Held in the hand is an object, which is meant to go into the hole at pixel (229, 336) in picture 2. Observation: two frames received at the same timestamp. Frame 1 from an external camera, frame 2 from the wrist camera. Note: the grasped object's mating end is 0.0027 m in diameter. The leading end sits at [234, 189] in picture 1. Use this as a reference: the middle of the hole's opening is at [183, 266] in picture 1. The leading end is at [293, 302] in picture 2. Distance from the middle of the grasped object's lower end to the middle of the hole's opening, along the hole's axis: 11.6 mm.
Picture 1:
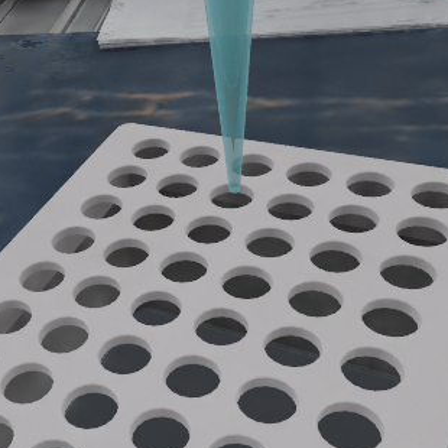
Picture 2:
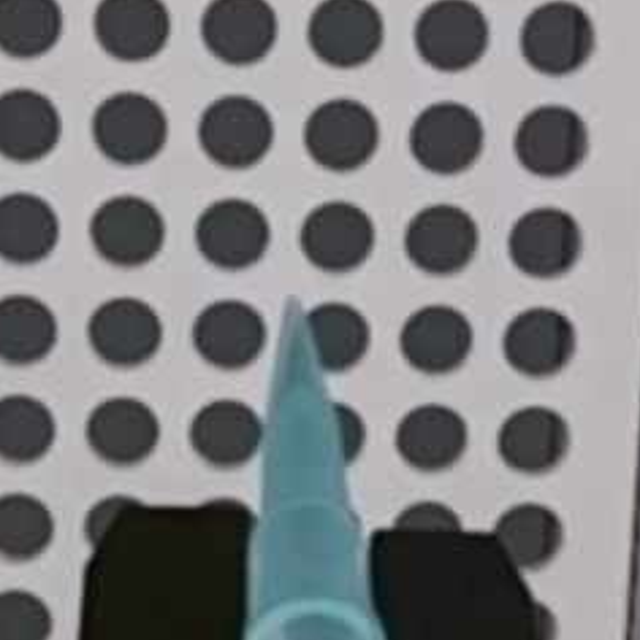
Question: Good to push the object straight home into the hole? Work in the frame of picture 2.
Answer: No. Tilt the object's rear end 5° toward the top of the picture, pivoting on its leading end. Shift the object 6 mm to the left and 7 mm toward the bottom of the picture. Then guide it straight in.
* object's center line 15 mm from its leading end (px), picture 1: [232, 102]
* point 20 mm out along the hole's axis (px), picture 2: [230, 394]
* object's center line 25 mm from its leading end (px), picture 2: [298, 400]
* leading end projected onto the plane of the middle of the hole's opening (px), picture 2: [289, 273]
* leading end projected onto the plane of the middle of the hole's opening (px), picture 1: [233, 249]

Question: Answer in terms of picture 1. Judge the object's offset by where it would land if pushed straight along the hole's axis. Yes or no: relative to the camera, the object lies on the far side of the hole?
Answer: Yes

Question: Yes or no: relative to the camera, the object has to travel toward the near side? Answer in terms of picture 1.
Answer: Yes
